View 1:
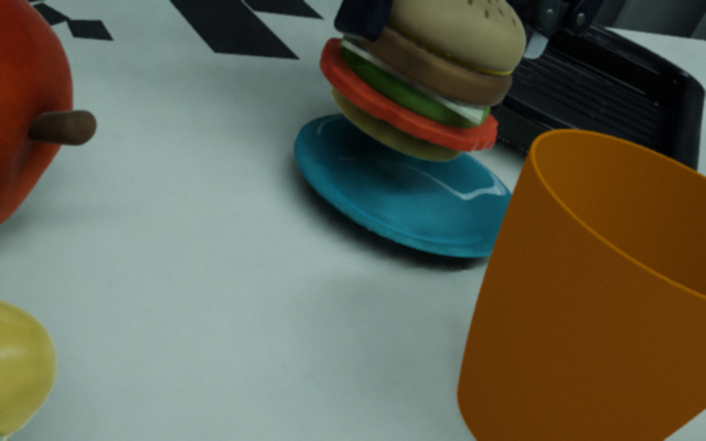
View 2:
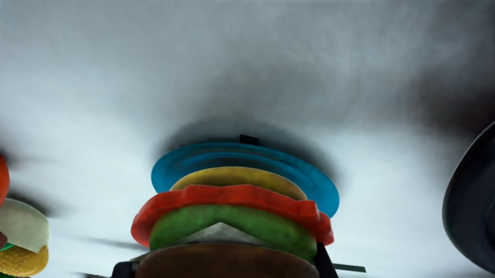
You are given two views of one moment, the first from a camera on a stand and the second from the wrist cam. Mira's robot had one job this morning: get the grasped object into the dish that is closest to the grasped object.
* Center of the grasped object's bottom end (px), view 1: (393, 123)
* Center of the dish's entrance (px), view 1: (411, 177)
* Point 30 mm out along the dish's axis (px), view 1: (440, 113)
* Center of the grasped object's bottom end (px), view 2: (237, 199)
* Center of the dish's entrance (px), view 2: (242, 200)
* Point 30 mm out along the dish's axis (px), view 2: (232, 258)
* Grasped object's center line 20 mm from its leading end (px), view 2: (235, 245)
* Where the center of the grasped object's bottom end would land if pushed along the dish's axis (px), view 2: (241, 178)
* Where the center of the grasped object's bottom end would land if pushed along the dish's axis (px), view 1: (384, 145)
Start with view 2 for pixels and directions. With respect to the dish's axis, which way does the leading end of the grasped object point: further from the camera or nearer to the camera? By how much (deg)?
1° further
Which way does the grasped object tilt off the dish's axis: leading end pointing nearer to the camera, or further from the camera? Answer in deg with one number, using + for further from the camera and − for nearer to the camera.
1
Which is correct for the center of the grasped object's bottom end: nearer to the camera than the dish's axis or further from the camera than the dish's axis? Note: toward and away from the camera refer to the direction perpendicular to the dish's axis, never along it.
Nearer
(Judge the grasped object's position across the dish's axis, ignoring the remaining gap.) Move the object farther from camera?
Yes
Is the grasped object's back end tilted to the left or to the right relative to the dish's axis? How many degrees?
6° right
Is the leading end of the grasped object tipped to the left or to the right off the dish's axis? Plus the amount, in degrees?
6° left
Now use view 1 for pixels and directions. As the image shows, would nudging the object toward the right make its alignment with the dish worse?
No
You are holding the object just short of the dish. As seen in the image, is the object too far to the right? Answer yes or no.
No
